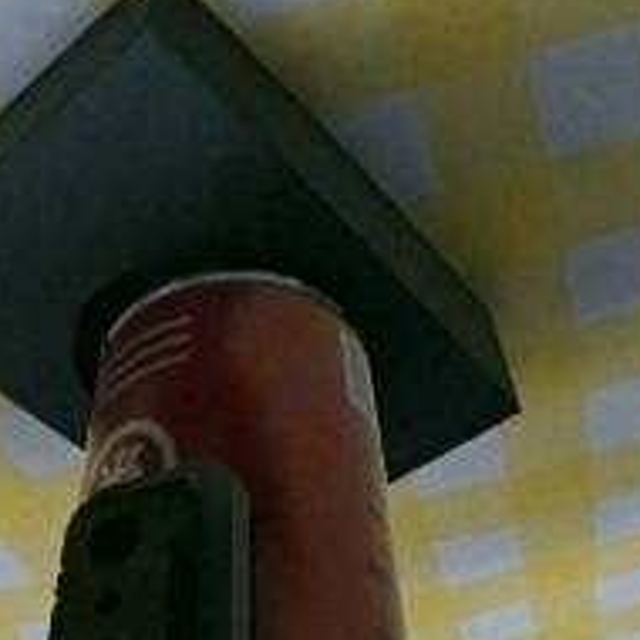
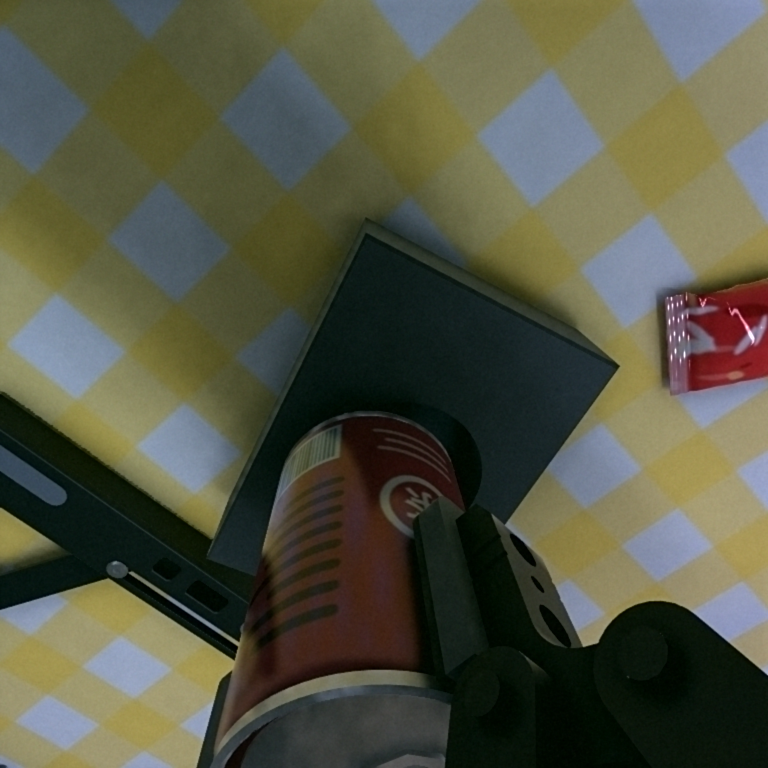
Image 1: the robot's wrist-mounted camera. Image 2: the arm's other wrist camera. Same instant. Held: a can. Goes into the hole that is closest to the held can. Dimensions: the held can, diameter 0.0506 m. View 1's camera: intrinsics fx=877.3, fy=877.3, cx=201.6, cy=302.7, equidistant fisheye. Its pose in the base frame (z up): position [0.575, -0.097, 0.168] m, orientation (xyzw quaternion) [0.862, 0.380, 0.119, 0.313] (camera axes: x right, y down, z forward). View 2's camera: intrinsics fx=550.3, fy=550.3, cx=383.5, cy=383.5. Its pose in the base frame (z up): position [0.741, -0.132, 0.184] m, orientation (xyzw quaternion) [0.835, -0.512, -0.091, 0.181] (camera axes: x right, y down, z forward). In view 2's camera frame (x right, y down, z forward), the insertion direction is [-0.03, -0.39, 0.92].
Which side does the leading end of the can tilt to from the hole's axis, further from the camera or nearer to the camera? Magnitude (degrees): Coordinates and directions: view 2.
0 degrees
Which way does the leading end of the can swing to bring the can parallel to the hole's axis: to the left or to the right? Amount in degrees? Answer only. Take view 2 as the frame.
0 degrees
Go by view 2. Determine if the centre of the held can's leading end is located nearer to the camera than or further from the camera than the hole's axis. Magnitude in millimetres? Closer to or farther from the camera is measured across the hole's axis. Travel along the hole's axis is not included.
nearer, 5 mm
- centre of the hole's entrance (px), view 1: (195, 358)
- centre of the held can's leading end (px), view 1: (233, 372)
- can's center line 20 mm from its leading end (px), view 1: (233, 452)
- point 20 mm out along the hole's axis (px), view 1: (191, 430)
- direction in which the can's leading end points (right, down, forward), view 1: [0.03, -0.64, 0.77]
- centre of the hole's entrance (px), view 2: (401, 475)
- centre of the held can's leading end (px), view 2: (368, 486)
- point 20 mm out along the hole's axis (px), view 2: (405, 514)
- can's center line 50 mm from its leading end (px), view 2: (371, 620)
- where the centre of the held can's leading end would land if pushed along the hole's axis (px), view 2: (368, 463)
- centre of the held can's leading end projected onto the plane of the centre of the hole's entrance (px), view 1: (234, 329)
